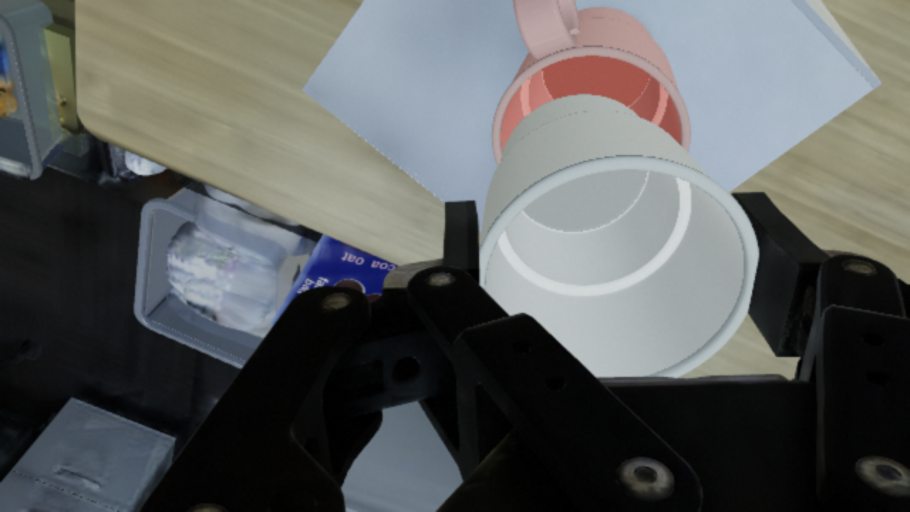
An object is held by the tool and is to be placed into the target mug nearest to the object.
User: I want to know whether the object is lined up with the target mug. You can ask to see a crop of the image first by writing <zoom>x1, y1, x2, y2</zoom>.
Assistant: <zoom>330, 0, 820, 490</zoom>
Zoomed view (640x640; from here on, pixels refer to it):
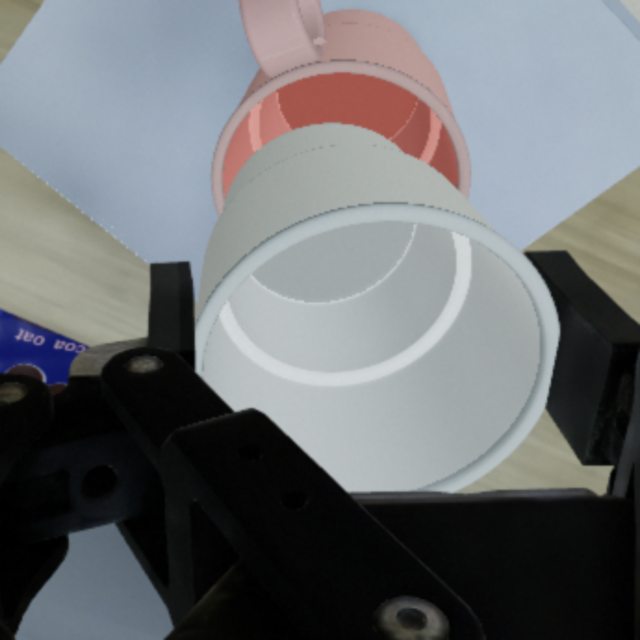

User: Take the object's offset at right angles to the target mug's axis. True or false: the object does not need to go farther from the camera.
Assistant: True

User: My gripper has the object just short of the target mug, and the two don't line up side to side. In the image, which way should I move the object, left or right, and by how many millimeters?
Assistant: Right, 2.5 mm

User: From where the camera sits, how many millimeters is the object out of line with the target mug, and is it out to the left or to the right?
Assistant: 2.5 mm, to the left

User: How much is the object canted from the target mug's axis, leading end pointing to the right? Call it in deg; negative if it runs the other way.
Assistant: -10

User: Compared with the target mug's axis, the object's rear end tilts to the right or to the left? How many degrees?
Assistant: 10 degrees right

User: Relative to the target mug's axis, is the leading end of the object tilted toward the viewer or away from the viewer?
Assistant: Away

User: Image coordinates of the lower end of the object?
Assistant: [322, 219]

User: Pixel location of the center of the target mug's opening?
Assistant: [336, 187]

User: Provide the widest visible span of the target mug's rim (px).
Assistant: 237

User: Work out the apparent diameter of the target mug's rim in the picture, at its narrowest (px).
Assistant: 210

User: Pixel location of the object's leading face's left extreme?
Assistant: [221, 217]

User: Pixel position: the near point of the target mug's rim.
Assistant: [349, 73]

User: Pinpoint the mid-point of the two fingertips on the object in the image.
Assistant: [346, 295]

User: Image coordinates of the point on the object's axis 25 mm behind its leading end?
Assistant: [337, 267]

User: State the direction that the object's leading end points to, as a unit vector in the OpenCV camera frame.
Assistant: [0.03, -0.52, 0.86]

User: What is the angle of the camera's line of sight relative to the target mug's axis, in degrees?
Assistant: 27

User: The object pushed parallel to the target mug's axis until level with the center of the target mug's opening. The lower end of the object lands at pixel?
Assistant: [325, 189]
